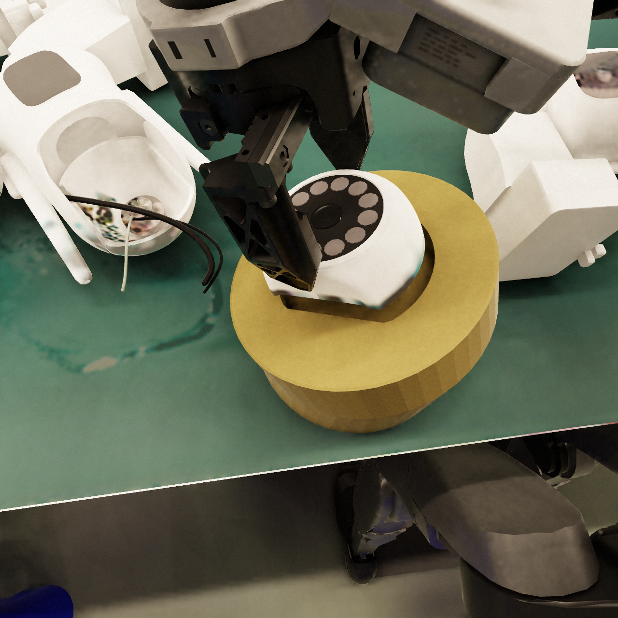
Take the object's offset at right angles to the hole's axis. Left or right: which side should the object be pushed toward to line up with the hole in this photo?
right

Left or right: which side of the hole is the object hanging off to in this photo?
left

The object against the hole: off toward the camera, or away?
away
